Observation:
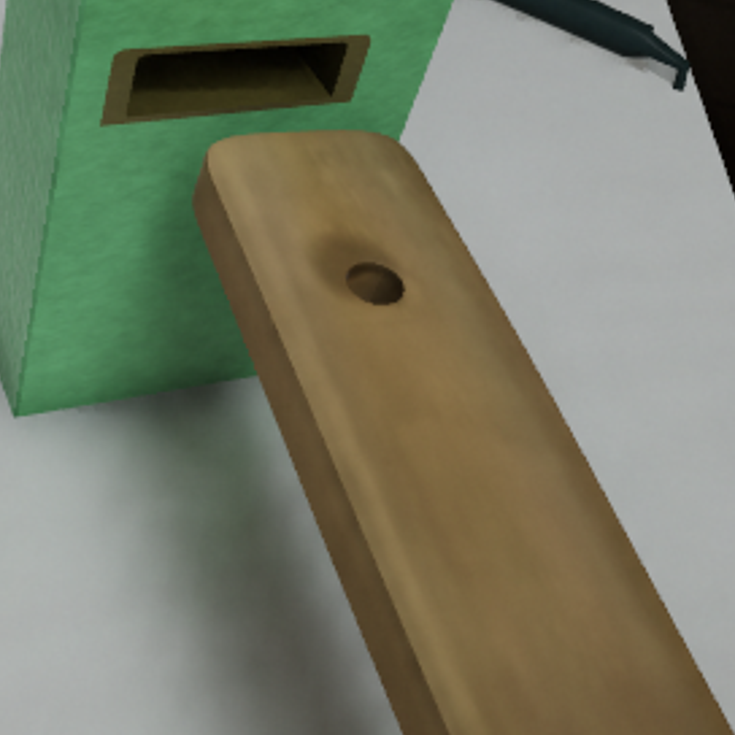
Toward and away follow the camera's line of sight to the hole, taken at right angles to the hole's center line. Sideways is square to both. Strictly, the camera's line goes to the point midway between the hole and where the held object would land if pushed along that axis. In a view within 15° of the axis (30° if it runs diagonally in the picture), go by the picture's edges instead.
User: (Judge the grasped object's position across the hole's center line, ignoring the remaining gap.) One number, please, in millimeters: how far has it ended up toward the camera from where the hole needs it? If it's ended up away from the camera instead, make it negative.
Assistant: -4.8 mm

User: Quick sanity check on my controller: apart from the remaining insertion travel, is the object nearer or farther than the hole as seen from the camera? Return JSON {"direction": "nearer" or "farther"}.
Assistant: {"direction": "farther"}

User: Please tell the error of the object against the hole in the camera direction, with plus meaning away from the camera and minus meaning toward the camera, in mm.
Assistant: +4.8 mm

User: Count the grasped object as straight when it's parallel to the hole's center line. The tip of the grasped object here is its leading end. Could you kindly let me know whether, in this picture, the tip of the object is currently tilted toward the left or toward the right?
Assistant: The tip is tilted toward the right.

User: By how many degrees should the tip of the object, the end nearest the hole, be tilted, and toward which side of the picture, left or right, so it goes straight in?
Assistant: 6° to the left
